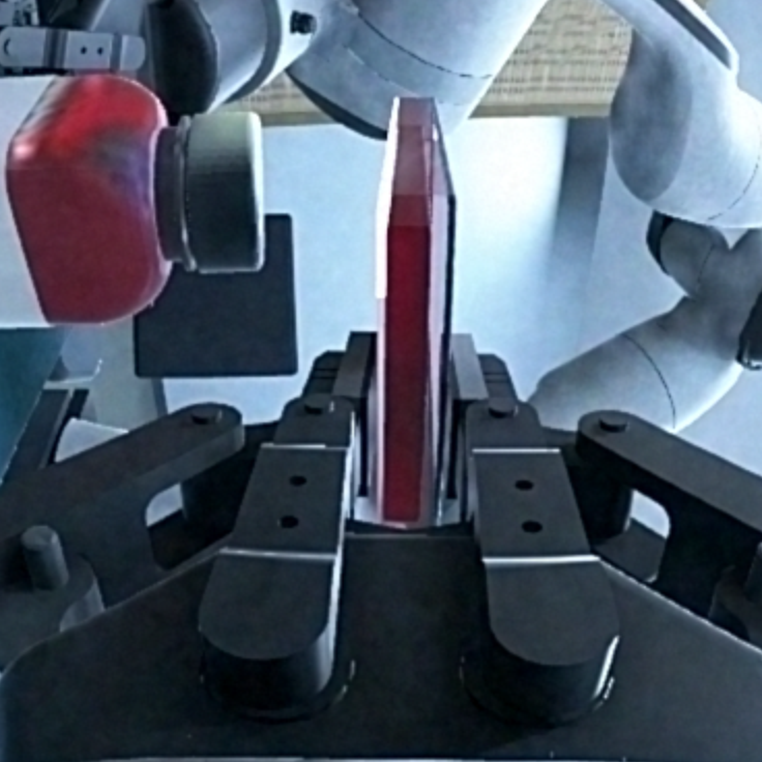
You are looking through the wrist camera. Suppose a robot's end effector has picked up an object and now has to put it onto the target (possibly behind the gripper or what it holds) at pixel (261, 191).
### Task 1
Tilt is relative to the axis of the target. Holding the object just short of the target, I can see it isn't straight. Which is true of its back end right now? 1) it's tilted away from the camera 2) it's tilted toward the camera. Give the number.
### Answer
2

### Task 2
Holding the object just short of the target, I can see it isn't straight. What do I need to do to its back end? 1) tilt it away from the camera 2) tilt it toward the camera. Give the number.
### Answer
1

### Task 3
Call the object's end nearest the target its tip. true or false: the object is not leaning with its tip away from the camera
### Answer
false

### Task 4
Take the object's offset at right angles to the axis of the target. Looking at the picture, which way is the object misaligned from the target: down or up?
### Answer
Down

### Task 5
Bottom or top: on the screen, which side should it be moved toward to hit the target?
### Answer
top

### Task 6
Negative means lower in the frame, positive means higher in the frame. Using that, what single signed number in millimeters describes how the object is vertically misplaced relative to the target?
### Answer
-25.8 mm

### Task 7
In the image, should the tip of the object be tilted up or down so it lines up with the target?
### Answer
down

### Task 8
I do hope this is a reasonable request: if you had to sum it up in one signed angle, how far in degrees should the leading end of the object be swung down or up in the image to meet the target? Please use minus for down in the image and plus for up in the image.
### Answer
-3°

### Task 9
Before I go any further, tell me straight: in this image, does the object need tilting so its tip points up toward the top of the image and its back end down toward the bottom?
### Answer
No
